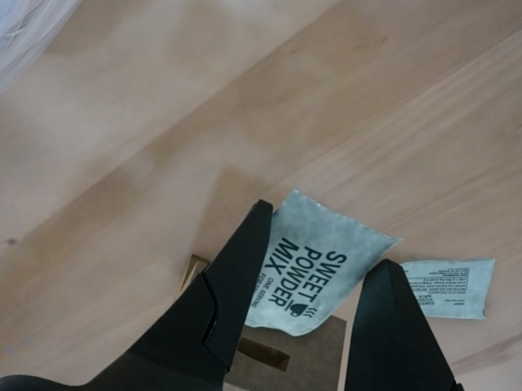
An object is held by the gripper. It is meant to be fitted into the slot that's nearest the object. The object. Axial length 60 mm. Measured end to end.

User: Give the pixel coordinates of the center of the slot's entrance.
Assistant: (244, 346)
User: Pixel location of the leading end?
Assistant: (248, 321)
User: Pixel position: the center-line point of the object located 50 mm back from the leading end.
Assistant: (330, 238)
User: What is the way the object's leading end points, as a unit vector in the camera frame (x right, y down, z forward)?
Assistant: [-0.43, 0.60, 0.67]
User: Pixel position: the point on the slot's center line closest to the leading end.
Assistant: (260, 332)
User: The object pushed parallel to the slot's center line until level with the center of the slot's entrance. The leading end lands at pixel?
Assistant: (234, 336)
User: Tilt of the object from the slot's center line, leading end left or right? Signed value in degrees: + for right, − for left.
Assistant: -6
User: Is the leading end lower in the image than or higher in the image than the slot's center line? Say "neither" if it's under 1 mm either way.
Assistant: higher
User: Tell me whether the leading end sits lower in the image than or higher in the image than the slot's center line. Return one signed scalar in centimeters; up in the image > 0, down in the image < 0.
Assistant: 0.30
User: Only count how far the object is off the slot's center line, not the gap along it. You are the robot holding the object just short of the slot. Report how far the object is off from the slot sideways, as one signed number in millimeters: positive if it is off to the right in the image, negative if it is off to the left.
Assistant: -4.0 mm
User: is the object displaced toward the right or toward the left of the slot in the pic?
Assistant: toward the left
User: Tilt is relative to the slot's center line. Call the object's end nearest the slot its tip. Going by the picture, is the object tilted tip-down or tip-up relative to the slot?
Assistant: tip-down
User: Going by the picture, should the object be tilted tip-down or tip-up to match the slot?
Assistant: tip-up
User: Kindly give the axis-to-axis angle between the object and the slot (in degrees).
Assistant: 9 degrees
